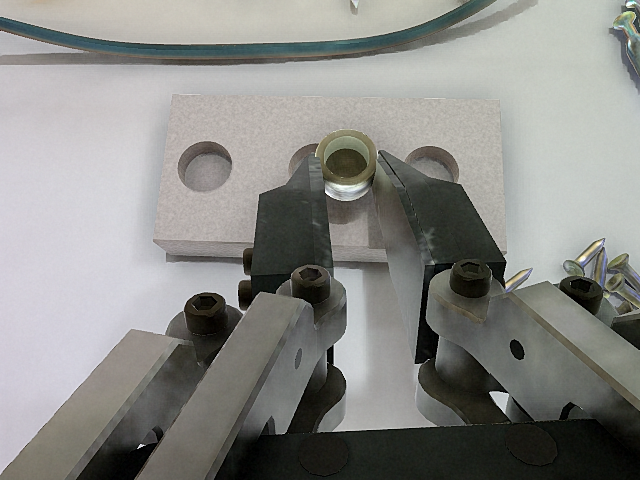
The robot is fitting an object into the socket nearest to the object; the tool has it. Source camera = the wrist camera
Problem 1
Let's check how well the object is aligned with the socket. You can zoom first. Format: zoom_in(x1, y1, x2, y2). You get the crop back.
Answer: zoom_in(230, 70, 440, 280)
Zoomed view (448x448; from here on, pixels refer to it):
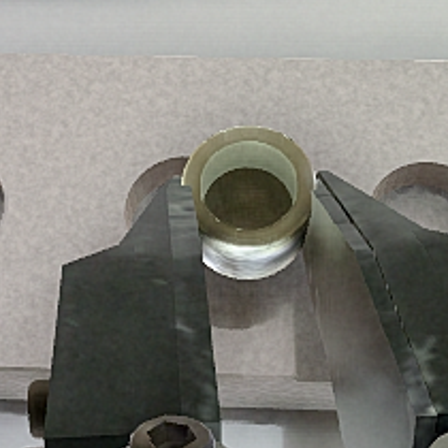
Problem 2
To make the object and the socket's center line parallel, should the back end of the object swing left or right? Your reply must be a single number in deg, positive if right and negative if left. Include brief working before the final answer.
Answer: Leading end at (246, 227)
10 mm back along its center line: (248, 191)
If it were straight, that would be at (246, 193)
The difference has a component of 2.0 px right
At about 9.0 px/mm, that's 2.0 / 9.0 = 0.2 mm
Its back end leans asin(0.2 / 10) = 1° that way, so its leading end points left
=> -1
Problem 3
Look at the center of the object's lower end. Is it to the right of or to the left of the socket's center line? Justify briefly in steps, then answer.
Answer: Leading end at (246, 227), socket at (184, 211)
Gap along the axis ≈ 9.5 mm
Pushed straight in, it lands at (247, 255)
Its miss has a component of 59.5 px right
Scale that way ≈ 7.78 px/mm
Offset = 59.5 / 7.78 = 7.6 mm
=> Right
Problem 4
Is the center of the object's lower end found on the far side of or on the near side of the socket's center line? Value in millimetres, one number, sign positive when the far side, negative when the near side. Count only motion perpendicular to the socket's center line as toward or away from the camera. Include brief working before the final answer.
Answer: Leading end at (246, 227), socket at (184, 211)
Gap along the axis ≈ 9.5 mm
Pushed straight in, it lands at (247, 255)
Its miss has a component of 49.3 px to the near side
Scale that way ≈ 7.26 px/mm
Offset = 49.3 / 7.26 = 6.8 mm
=> -6.8
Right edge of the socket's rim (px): (243, 206)
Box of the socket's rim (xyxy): [124, 156, 243, 267]
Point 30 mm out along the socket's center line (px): (168, 97)
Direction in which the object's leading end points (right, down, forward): [0.03, 0.29, 0.96]
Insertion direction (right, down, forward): [0.05, 0.27, 0.96]
